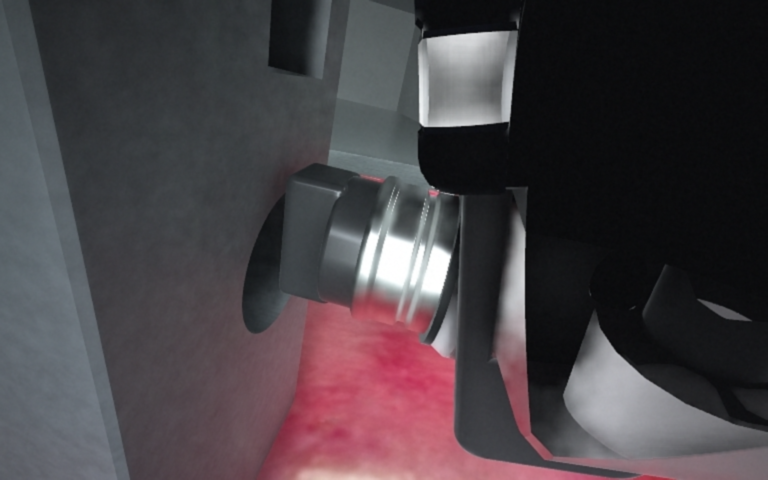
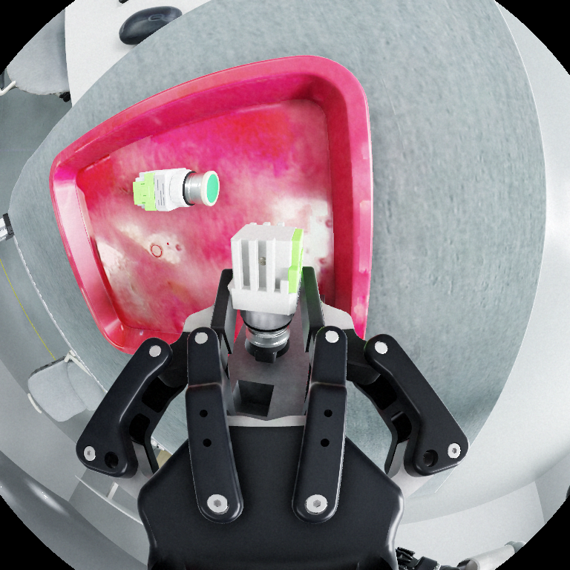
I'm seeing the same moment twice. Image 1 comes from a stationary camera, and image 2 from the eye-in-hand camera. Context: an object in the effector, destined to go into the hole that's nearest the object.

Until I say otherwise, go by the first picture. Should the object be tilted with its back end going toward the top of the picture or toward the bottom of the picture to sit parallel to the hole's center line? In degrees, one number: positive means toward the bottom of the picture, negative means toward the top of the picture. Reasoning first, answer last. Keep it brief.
Leading end at (294,226)
20 mm back along its center line: (406,255)
If it were straight, that would be at (406,256)
The difference has a component of 1.2 px toward the top of the picture
At about 5.93 px/mm, that's 1.2 / 5.93 = 0.2 mm
Its back end leans asin(0.2 / 20) = 1° that way, so its leading end points toward the bottom of the picture
Answer: +1
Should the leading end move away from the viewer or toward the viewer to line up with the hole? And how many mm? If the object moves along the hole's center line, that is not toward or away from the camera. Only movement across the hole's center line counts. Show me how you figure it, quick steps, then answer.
The first picture: leading end at (294,226), hole at (283,259)
The second picture: leading end at (268,350), hole at (267,343)
Let g be the gap along the axis, d the offset away from the first picture's camera, and s the offset downward in the first picture
s ≈ -6.3 mm
In the first picture it looks 0.1 mm out along the axis: 0.95 g + 0.32 d + 0.02 s = 0.1
In the second picture it looks 0.4 mm across the axis (right is positive): -0.73 d + 0.68 s = 0.4
Solving: g = 2.4 mm, d = -6.4 mm
Answer: 6.4 mm away
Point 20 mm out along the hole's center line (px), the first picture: (384,287)
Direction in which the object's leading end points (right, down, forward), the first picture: [-0.97, -0.25, 0.07]
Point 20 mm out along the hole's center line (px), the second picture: (266,317)
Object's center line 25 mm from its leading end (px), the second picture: (267,316)
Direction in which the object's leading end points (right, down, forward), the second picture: [-0.03, 0.87, 0.50]
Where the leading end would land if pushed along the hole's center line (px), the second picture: (268,353)
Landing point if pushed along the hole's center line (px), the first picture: (281,222)
